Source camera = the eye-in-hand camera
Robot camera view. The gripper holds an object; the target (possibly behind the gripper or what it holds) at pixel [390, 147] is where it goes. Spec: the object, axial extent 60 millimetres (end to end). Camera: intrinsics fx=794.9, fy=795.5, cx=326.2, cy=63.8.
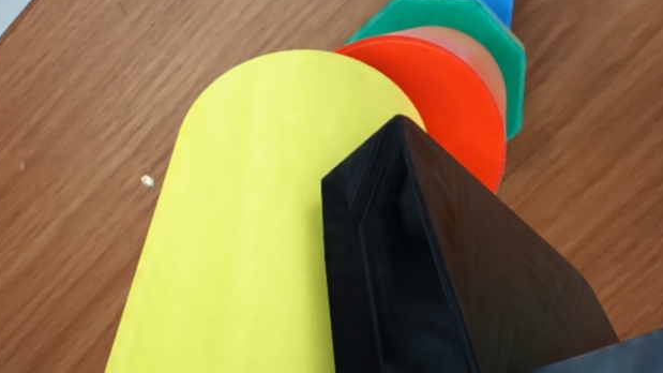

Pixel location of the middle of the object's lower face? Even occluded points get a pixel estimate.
(303, 165)
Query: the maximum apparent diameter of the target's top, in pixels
228 px
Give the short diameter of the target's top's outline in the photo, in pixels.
217 px
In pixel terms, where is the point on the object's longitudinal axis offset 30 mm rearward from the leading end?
(306, 346)
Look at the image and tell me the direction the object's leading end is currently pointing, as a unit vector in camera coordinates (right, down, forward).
[-0.04, -0.38, 0.93]
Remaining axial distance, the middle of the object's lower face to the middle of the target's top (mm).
Can't tell exactly from nearly end-on: roughly 9 to 21 mm. A look from the side would help.
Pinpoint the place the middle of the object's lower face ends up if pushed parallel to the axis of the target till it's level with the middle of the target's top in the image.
(329, 145)
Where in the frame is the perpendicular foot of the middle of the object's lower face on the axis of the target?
(373, 168)
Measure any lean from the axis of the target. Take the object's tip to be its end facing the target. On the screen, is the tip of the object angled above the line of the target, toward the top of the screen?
Yes
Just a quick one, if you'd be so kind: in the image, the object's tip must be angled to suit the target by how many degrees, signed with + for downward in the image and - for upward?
+18°
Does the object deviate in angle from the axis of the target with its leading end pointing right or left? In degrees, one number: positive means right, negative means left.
-14
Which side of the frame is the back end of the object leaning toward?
Right
